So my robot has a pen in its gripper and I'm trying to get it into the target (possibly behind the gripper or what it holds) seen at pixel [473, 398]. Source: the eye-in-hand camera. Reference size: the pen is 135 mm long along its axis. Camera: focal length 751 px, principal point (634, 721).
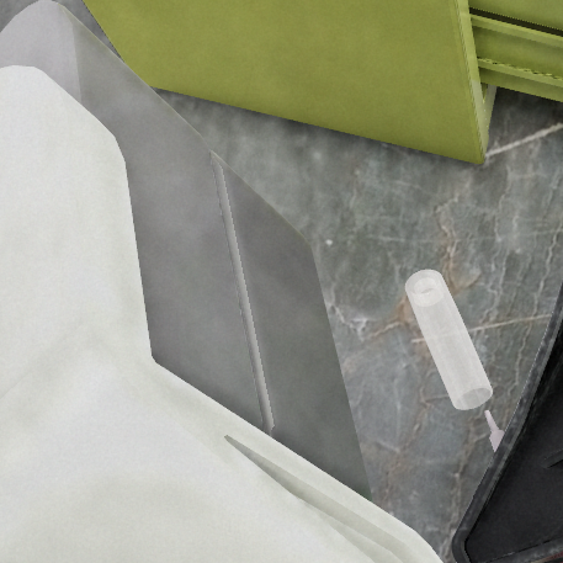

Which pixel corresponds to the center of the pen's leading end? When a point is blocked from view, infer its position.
(486, 411)

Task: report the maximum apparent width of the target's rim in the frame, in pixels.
37

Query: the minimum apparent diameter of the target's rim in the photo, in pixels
18

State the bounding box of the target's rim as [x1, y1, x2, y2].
[456, 387, 490, 409]

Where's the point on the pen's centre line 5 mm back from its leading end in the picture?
(494, 428)

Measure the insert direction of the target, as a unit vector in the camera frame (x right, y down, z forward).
[-0.40, -0.92, 0.00]

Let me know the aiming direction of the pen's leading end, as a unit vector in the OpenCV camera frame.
[-0.41, -0.91, 0.02]

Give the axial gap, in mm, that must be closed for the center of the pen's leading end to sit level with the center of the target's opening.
4 mm

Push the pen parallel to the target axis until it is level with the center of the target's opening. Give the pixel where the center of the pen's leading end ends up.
(480, 397)

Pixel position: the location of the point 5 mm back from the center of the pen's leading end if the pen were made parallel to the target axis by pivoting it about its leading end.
(493, 428)

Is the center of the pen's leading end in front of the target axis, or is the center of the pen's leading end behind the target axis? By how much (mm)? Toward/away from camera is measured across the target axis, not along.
1 mm behind

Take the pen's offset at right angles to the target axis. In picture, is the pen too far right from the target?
Yes

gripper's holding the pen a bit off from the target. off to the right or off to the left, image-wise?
to the right
